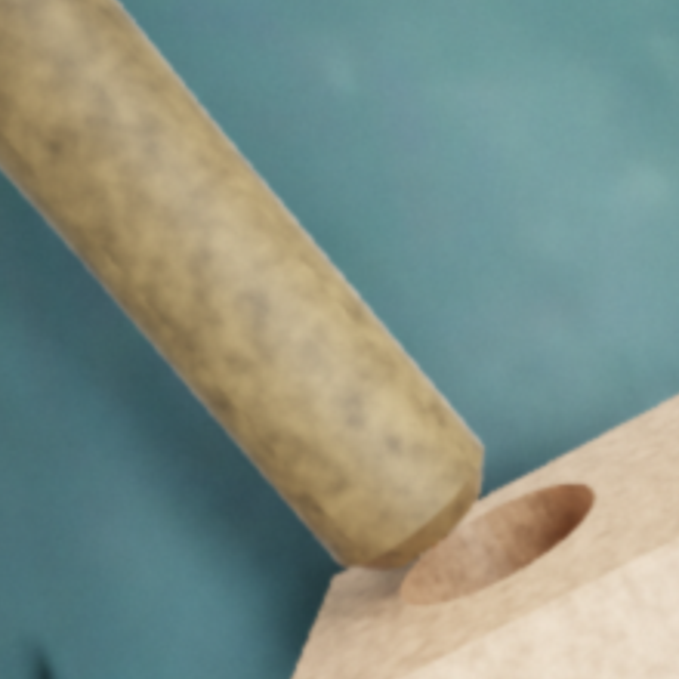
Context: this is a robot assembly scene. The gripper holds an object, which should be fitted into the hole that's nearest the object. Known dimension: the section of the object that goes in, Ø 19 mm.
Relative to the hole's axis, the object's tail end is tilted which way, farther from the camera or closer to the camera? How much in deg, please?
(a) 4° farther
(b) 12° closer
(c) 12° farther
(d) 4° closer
d
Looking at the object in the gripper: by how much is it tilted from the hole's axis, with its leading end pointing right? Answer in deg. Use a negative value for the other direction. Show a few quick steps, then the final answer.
Leading end at (427, 522)
50 mm back along its center line: (76, 110)
If it were straight, that would be at (167, 68)
The difference has a component of 96.3 px left
At about 11.07 px/mm, that's 96.3 / 11.07 = 8.7 mm
Its tail end leans asin(8.7 / 50) = 10° that way, so its leading end points right
So: 10
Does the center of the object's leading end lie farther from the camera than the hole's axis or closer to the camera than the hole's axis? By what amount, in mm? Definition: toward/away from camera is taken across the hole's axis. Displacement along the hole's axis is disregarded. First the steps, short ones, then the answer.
Leading end at (427, 522), hole at (495, 540)
Gap along the axis ≈ 4.0 mm
Pushed straight in, it lands at (446, 555)
Its miss has a component of 11.5 px farther from the camera
Scale that way ≈ 2.89 px/mm
Offset = 11.5 / 2.89 = 4.0 mm
So: 4.0 mm farther
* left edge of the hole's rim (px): (399, 595)
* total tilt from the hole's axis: 11°
